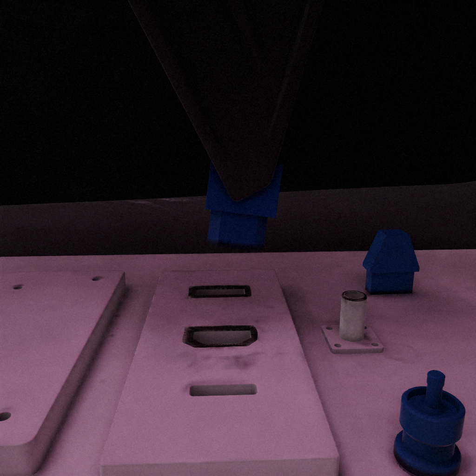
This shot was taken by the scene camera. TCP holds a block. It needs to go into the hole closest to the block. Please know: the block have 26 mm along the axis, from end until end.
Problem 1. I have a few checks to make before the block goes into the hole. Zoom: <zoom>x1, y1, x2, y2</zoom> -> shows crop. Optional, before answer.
<zoom>90, 120, 350, 380</zoom>
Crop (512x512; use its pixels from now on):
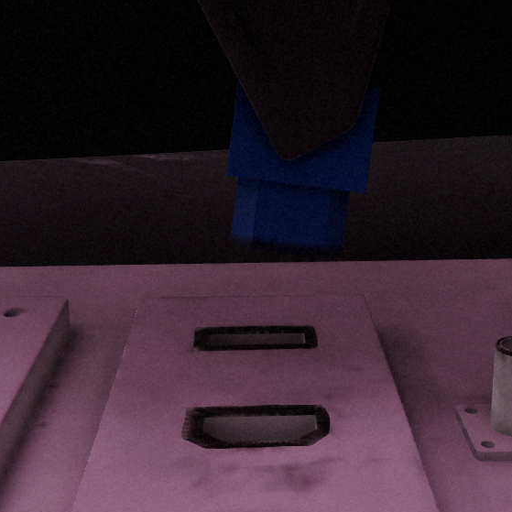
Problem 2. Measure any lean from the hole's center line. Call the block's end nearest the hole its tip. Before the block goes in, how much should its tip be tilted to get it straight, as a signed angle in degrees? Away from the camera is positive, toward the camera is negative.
+7°
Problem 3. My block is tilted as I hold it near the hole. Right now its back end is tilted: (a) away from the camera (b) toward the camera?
a
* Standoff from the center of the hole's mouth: 27.6 mm
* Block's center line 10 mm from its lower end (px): (293, 185)
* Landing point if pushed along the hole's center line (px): (286, 408)
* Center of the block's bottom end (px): (285, 247)
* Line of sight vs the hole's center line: 63 degrees
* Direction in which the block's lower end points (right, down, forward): [-0.13, 0.98, 0.15]
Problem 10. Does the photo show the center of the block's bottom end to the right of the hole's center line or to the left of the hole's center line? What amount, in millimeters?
4.3 mm right
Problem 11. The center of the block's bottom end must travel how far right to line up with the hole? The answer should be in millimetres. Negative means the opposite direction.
-4.3
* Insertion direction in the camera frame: [0.00, 0.96, 0.27]
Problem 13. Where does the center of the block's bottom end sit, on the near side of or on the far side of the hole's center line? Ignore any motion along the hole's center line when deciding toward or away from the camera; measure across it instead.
Far side
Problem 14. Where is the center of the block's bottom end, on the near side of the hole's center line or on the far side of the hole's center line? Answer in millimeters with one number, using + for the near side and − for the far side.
-6.2
